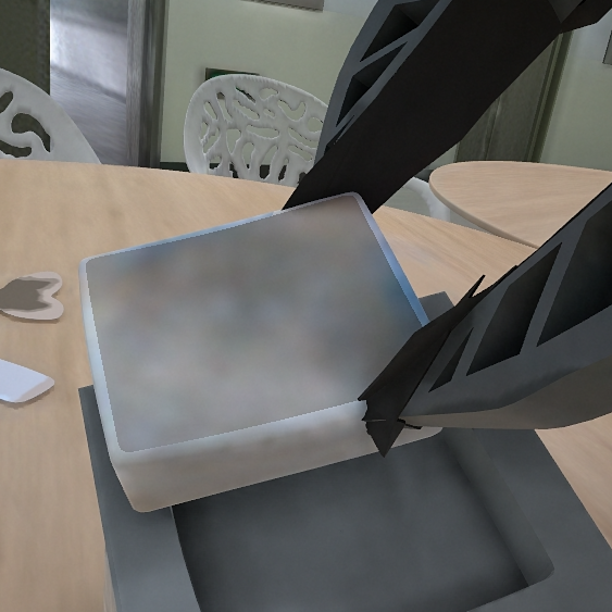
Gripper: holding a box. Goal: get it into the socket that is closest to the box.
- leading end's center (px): (261, 377)
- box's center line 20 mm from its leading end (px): (251, 315)
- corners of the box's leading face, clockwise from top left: (104, 327), (359, 266), (444, 435), (127, 530)
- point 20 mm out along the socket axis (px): (355, 454)
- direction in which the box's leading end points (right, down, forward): [0.02, 0.68, 0.73]
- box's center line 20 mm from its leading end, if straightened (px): (260, 319)
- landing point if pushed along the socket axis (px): (262, 390)
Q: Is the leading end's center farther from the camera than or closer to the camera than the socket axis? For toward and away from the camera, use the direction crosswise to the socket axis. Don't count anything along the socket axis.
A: farther
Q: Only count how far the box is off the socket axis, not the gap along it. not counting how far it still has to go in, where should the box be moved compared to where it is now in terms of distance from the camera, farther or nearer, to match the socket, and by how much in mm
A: nearer, 24.6 mm
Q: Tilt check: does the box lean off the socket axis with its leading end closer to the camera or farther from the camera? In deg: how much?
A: closer, 2°
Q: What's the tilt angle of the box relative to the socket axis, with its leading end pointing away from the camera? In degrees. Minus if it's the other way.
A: -2
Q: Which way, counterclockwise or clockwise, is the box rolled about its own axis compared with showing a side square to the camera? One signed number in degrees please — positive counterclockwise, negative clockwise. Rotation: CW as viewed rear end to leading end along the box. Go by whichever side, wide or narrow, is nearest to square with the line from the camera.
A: 6
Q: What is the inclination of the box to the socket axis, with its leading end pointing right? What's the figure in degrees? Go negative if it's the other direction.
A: 5
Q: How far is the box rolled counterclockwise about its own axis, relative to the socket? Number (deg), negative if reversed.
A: -4
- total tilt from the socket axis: 5°
